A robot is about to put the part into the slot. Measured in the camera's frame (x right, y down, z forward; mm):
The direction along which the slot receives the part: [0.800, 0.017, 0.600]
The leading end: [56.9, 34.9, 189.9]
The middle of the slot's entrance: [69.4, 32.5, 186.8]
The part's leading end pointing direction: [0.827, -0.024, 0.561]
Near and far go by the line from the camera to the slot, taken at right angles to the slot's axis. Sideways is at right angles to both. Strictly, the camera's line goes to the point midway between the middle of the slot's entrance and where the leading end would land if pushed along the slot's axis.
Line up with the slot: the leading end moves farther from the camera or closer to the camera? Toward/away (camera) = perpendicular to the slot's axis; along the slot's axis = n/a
Closer
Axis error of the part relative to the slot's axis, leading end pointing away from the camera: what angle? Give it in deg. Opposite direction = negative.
-3
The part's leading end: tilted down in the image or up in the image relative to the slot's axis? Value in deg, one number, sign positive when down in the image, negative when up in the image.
-2
